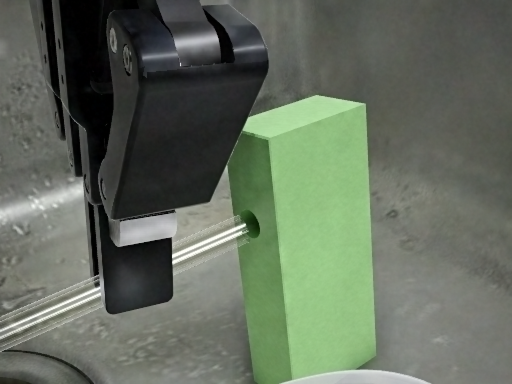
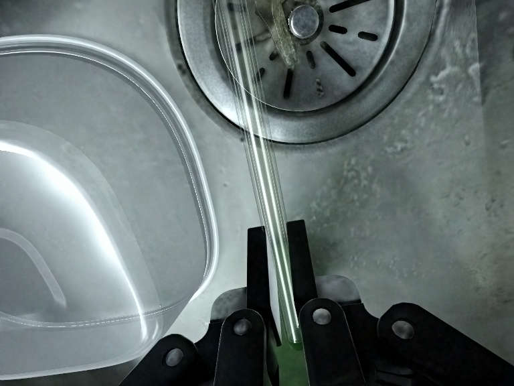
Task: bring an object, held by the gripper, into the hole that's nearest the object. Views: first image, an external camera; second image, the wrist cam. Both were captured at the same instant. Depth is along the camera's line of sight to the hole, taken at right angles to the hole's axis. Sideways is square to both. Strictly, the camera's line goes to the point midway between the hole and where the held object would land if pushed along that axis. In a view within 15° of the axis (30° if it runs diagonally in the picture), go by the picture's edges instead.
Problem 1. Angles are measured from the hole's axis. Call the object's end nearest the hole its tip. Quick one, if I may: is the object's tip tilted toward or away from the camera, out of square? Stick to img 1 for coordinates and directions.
Toward
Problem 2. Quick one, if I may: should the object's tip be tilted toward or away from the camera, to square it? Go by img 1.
Away
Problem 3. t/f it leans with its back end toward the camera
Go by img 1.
false
